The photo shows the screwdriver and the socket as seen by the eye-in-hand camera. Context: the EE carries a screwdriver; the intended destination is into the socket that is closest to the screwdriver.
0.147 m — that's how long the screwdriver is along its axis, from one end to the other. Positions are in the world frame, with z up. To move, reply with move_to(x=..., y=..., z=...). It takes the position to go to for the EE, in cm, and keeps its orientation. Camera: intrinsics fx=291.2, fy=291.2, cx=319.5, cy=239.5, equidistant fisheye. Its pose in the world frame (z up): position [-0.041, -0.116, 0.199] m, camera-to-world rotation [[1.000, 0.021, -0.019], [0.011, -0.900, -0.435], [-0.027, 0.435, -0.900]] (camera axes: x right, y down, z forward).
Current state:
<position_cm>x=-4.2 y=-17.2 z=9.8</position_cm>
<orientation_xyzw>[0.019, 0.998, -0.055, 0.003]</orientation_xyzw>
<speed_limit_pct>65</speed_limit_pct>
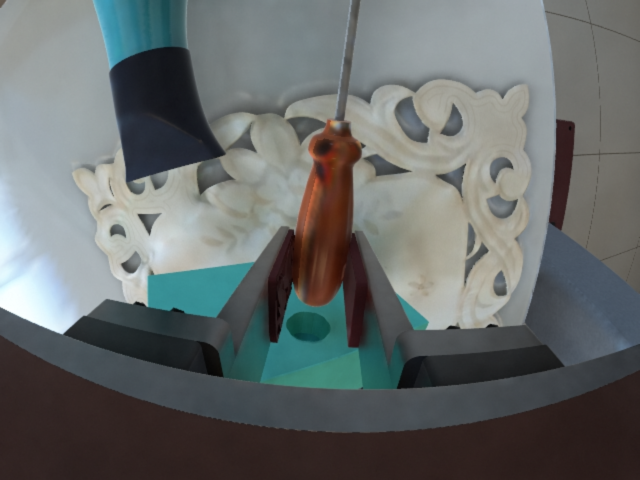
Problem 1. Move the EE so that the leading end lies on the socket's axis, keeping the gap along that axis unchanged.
move_to(x=-4.2, y=-17.2, z=8.7)
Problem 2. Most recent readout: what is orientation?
[0.019, 0.998, -0.055, 0.003]
